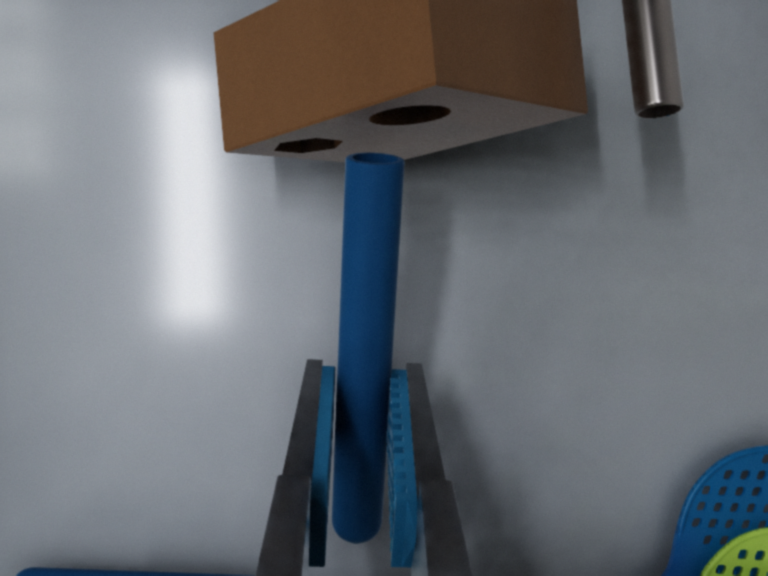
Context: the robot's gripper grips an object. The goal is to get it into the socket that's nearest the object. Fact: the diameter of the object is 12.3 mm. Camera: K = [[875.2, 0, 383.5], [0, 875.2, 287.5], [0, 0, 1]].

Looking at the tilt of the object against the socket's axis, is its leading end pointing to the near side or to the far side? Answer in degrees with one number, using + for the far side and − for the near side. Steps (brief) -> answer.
If it were straight, the object would be seen about 80° from end-on
It's seen about 102° from end-on
Its tail end leans 102 - 80 = 22° to the far side, so its leading end points to the near side
Final answer: -22
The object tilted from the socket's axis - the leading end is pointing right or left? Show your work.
Leading end at [375, 158]
50 mm back along its center line: [364, 375]
If it were straight, that would be at [397, 398]
The difference has a component of 34.6 px left
At about 4.61 px/mm, that's 34.6 / 4.61 = 7.5 mm
Its tail end leans asin(7.5 / 50) = 9° that way, so its leading end points right
Final answer: Right
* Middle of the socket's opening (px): [409, 115]
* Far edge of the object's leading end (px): [376, 152]
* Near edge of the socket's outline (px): [409, 106]
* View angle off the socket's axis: 78°
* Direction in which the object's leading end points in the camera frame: [0.05, -0.94, -0.35]
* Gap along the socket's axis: 7.6 mm
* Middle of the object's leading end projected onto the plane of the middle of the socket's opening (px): [371, 121]
